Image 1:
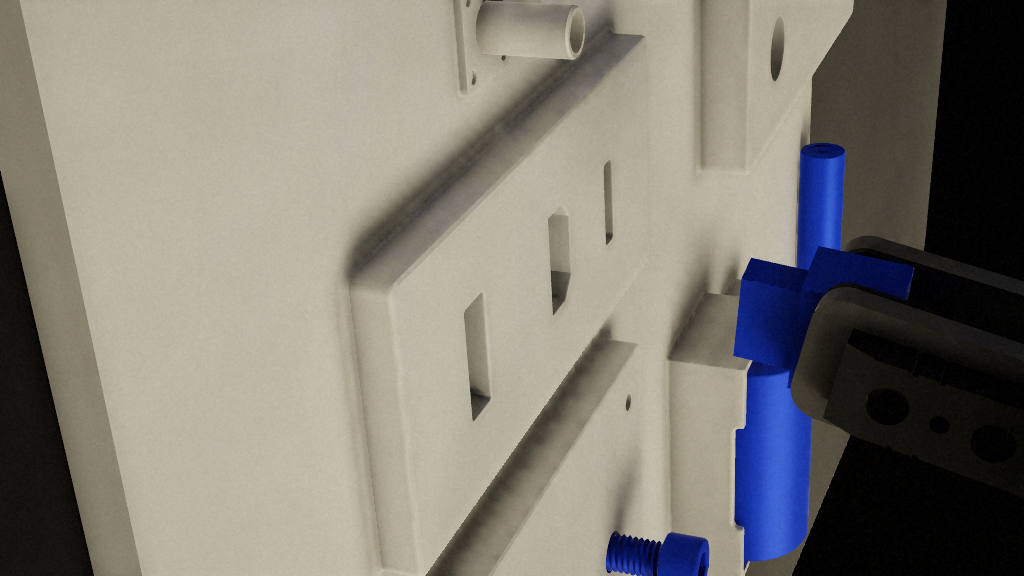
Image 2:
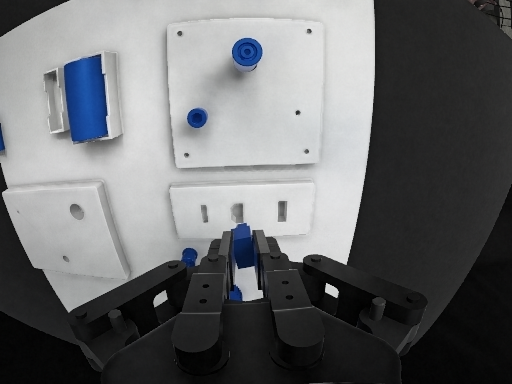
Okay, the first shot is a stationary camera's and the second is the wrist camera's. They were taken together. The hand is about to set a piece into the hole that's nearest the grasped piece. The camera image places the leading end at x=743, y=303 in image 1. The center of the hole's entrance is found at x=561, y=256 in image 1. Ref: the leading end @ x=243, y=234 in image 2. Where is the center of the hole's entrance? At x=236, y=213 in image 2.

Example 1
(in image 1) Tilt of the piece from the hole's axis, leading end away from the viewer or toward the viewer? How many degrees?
2.9° toward
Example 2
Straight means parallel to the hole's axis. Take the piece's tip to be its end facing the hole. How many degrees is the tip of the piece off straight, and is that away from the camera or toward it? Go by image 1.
2.9°, toward the camera
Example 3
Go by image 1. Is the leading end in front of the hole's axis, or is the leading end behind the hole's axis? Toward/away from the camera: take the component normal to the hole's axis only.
In front
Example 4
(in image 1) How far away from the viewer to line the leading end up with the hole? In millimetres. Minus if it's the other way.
3
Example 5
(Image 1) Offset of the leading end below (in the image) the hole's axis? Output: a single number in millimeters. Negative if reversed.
4
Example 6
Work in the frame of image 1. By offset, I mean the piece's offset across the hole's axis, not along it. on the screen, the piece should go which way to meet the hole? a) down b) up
b
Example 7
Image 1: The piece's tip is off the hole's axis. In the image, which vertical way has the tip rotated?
Up
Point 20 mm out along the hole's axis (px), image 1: x=670, y=268
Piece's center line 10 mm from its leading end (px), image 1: x=802, y=317
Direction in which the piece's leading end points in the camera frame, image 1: [-0.93, -0.22, 0.30]
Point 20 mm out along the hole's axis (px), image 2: x=236, y=226
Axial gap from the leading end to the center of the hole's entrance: 34 mm
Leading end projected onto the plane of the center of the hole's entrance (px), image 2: x=242, y=210
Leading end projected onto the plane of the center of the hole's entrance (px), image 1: x=552, y=280
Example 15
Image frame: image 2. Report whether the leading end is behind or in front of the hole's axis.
In front
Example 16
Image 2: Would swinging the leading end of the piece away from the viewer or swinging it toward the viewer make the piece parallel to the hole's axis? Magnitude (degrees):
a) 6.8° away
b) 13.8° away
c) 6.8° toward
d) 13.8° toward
c
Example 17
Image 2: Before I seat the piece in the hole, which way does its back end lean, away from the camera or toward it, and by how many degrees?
Toward the camera, by 6.8 degrees.
